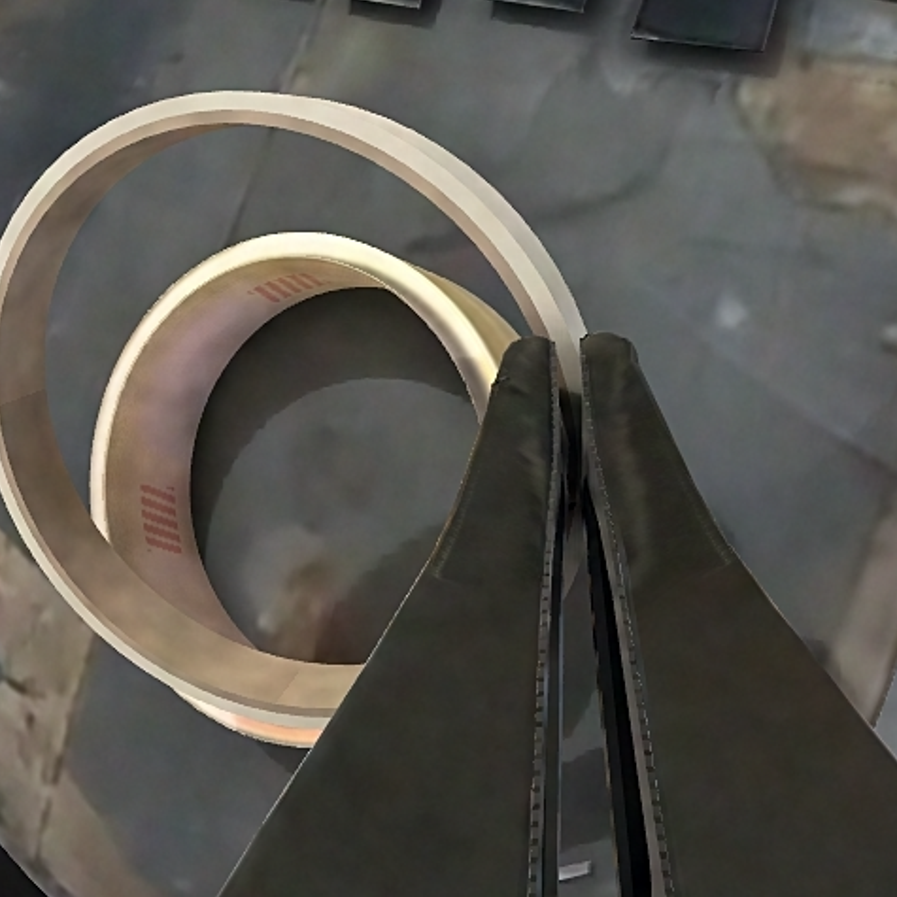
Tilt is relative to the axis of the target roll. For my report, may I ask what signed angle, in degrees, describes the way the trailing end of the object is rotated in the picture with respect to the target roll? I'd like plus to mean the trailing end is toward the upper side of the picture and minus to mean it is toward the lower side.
-21°
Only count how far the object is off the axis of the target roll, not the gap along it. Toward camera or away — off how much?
21 mm toward the camera.
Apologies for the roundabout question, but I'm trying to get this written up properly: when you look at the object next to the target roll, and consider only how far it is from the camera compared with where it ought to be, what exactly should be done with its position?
Move it farther from the camera
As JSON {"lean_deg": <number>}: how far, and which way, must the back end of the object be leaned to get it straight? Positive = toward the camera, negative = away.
{"lean_deg": -14}
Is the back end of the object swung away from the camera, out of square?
No
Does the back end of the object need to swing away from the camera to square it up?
Yes
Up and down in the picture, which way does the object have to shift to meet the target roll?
Down
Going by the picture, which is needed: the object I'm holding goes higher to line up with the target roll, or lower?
lower
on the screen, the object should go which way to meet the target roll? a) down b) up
a
